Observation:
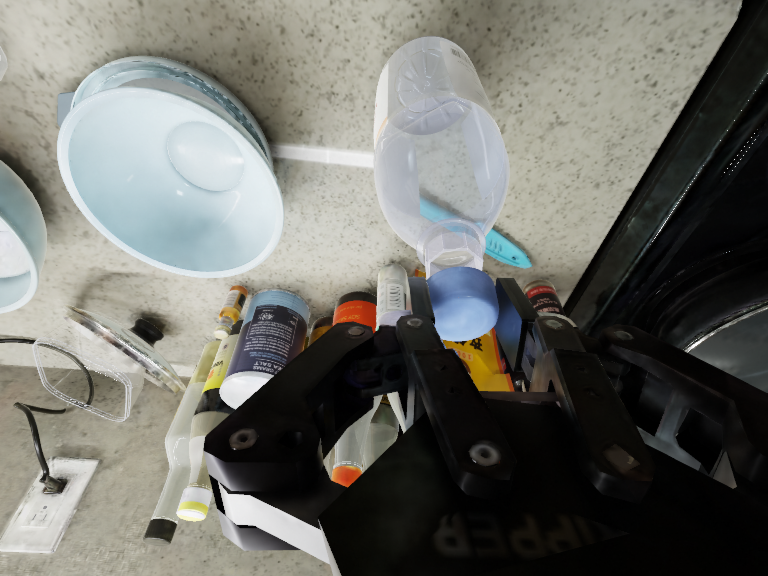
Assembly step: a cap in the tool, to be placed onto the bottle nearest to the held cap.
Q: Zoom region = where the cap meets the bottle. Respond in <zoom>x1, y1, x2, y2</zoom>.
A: <zoom>380, 200, 510, 330</zoom>
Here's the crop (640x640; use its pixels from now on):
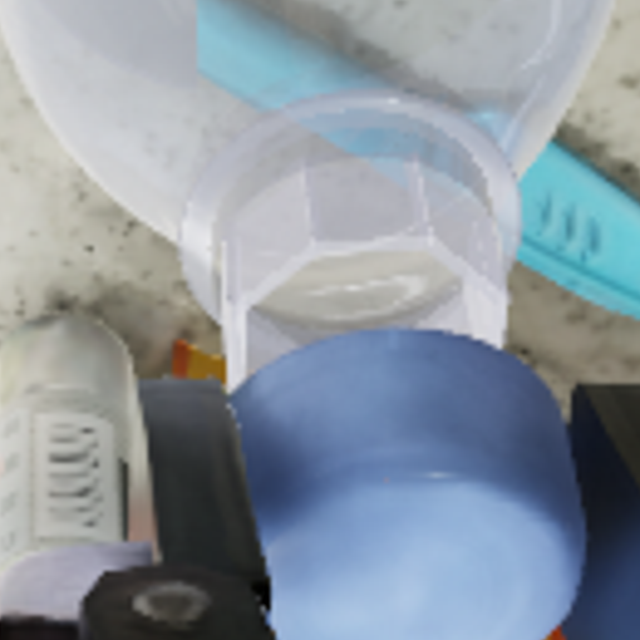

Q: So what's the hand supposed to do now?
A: Shift the cap 2 mm to the near side. Then slide it straight on.

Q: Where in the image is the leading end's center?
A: (379, 458)

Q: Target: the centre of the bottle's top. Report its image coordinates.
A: (365, 345)

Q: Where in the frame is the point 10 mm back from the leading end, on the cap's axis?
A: (392, 545)

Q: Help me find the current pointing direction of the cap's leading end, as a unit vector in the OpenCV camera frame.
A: [0.01, -0.72, 0.70]

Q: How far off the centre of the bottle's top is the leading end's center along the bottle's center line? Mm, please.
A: 13 mm

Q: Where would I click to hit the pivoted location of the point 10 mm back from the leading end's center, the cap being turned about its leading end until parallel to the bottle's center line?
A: (392, 542)

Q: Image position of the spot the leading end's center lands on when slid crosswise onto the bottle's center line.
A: (380, 442)

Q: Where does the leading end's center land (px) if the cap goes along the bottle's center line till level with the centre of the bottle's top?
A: (363, 361)
